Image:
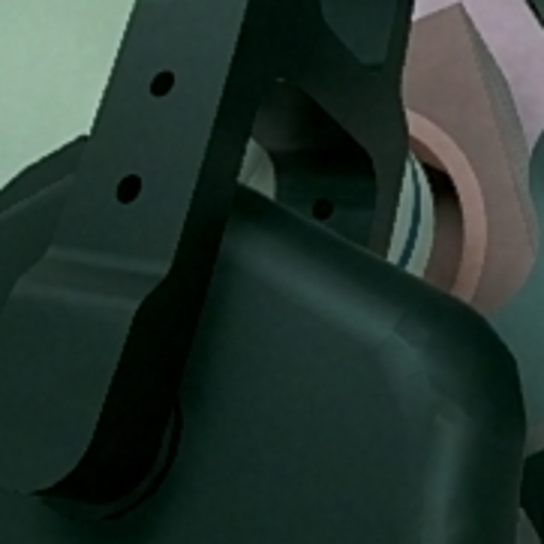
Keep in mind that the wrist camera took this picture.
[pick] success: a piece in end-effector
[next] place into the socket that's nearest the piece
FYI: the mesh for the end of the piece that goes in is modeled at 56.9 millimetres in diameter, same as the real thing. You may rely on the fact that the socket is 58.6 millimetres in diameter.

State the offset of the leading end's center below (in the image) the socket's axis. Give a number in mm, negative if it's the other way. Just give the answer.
2.2
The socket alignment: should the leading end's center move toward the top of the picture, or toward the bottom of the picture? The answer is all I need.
up
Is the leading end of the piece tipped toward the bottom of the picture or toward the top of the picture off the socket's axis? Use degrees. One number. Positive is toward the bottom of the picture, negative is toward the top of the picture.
1
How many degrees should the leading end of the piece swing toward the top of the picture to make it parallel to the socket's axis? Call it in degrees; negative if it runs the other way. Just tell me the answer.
1
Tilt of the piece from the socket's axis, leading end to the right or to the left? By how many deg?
1° right
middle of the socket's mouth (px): [333, 244]
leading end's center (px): [313, 235]
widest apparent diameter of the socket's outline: 268 px
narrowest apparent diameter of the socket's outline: 234 px
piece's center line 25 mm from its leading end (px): [254, 198]
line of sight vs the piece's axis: 30°
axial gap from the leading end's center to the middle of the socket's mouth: 14.6 mm
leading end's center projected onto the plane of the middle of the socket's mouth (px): [340, 252]
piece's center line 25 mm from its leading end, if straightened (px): [258, 199]
